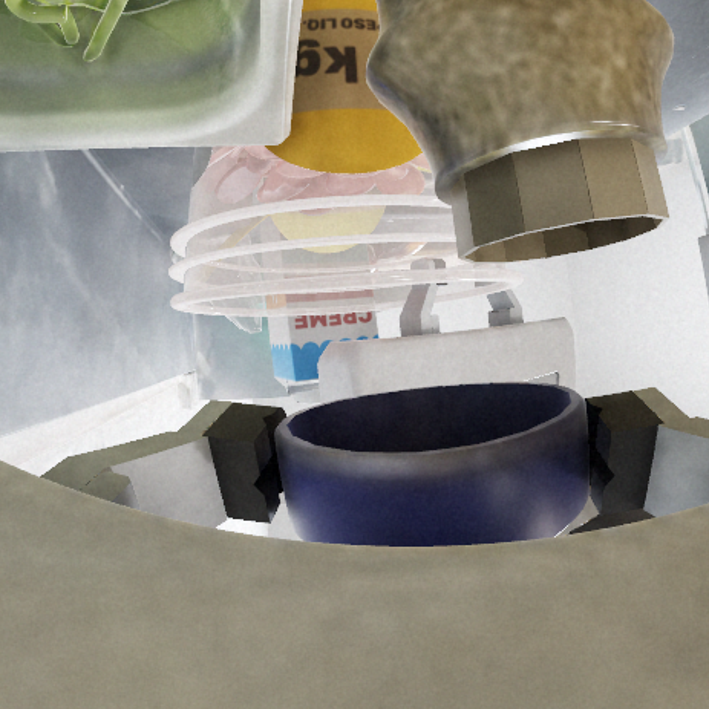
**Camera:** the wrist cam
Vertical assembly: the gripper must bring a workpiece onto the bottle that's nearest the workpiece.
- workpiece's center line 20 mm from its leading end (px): x=439, y=505

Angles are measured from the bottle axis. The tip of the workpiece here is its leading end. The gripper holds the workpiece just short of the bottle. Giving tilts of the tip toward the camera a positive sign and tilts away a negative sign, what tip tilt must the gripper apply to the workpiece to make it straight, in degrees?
-2°

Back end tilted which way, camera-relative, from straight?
Away from the camera.
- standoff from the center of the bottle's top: 31.0 mm
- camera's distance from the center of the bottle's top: 11.3 cm

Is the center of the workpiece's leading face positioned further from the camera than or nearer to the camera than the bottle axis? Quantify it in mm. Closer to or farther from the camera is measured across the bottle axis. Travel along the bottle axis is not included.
nearer, 23.0 mm

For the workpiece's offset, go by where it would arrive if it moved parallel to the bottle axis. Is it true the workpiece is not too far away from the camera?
Yes
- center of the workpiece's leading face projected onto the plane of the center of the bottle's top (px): x=411, y=249
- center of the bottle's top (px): x=565, y=243
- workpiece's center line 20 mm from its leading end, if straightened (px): x=440, y=507
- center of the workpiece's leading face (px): x=429, y=410
